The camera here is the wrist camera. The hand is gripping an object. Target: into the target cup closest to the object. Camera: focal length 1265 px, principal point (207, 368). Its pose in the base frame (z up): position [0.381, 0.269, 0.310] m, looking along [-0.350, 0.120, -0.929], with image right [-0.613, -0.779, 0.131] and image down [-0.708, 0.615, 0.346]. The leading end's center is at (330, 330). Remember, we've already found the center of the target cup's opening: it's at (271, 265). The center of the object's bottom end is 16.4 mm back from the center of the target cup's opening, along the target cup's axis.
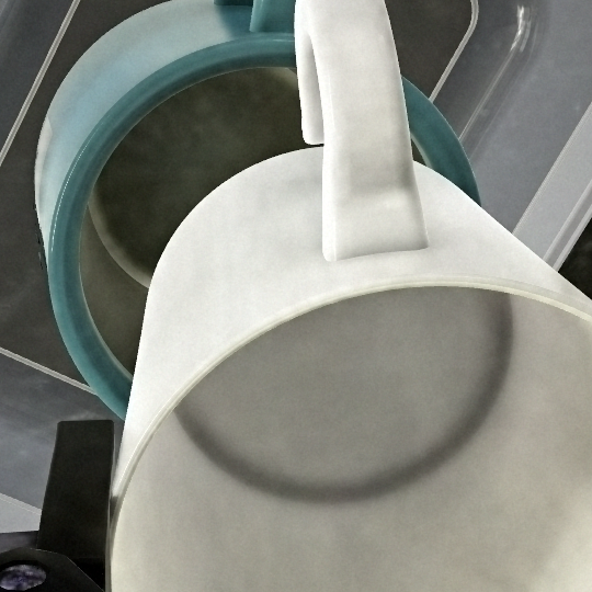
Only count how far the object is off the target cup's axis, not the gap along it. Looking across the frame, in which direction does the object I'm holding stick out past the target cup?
To the right.
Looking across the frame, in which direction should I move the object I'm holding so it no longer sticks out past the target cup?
To the left.
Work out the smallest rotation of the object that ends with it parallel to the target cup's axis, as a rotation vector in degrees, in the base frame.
[5, -3, 0]
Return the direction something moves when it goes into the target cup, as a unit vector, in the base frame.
[0.00, 0.00, -1.00]
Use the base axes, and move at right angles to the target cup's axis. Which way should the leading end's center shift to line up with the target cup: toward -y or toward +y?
+y
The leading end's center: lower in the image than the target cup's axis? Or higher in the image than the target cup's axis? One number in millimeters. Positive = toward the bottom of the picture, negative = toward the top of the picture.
7
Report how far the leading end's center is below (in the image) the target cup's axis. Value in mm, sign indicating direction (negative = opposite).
7
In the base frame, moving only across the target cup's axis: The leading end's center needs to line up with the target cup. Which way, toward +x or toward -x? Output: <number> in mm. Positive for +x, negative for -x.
11
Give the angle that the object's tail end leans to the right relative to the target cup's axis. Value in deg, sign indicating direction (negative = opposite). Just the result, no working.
-6
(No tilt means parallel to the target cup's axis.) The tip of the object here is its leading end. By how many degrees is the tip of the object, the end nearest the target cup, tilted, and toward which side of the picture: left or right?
6° to the right
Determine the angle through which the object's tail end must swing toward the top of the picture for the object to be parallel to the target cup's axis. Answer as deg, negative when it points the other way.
1
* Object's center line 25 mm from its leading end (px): (349, 384)
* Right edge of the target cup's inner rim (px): (468, 258)
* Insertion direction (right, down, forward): [-0.13, -0.35, 0.93]
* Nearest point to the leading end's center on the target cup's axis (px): (288, 291)
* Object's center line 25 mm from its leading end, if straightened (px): (366, 381)
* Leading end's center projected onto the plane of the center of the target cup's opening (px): (311, 302)
